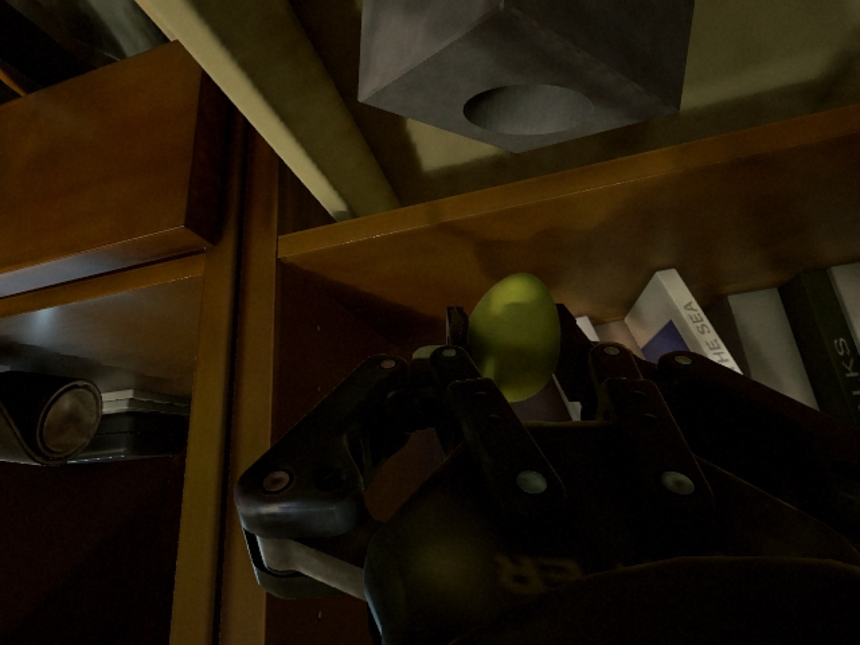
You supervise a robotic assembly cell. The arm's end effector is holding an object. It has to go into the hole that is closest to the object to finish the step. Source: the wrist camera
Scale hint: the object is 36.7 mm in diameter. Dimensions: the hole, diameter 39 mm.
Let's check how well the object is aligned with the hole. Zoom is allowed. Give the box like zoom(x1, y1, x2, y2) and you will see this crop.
zoom(250, 0, 760, 510)
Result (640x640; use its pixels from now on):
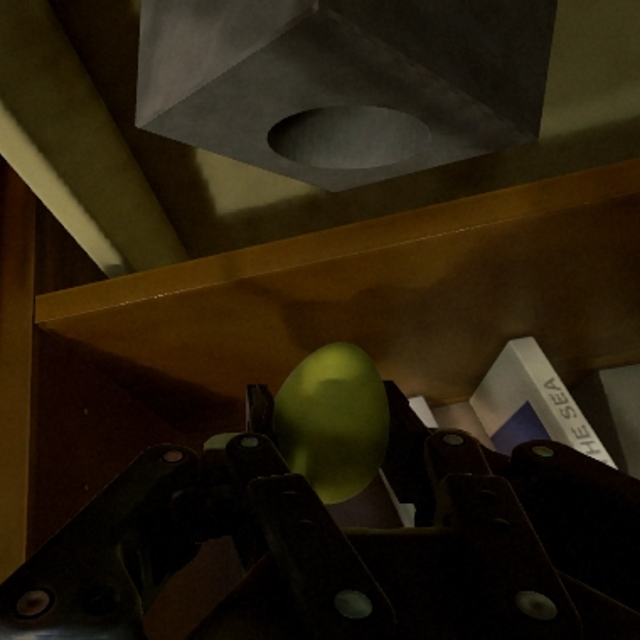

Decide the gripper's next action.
Tilt the object's tail end 6 degrees to the right and 30 degrees toward the viewer, pivoting on its leading end. Shift the object 5 mm to the left and 8 mm toward the viewer. Then guide it straight in.

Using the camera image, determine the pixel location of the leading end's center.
(346, 346)

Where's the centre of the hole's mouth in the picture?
(346, 142)

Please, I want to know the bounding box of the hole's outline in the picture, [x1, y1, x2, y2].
[267, 105, 430, 169]

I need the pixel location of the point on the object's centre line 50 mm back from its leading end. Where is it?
(315, 477)

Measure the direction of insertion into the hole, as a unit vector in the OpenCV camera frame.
[0.07, -0.99, -0.12]

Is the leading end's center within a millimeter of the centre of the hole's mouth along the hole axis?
no

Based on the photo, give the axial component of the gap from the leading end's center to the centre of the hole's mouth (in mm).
50 mm

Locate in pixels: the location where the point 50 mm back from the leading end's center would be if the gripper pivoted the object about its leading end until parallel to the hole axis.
(328, 524)

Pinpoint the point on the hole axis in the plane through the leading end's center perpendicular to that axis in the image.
(326, 344)

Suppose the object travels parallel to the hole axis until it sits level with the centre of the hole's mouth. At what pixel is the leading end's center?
(366, 153)
